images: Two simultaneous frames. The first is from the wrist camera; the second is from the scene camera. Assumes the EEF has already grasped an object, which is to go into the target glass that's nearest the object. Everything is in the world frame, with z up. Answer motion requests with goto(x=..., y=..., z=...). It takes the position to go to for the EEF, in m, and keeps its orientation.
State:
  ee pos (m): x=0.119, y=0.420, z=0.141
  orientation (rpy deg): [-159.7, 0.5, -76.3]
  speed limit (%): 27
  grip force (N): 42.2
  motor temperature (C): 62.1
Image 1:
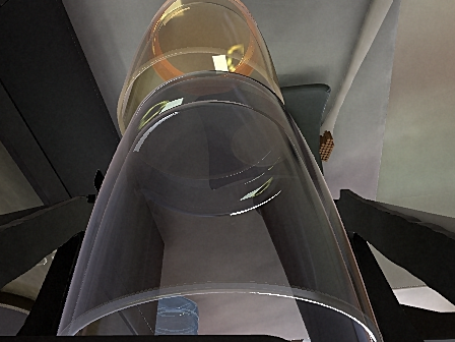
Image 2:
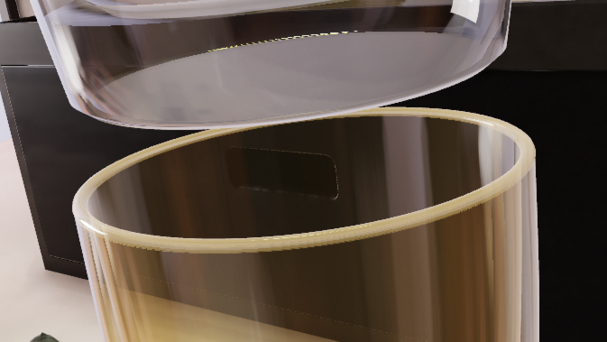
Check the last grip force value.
42.2 N

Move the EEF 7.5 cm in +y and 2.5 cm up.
goto(x=0.119, y=0.495, z=0.166)

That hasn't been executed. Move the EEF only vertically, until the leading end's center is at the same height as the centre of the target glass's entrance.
goto(x=0.119, y=0.420, z=0.126)
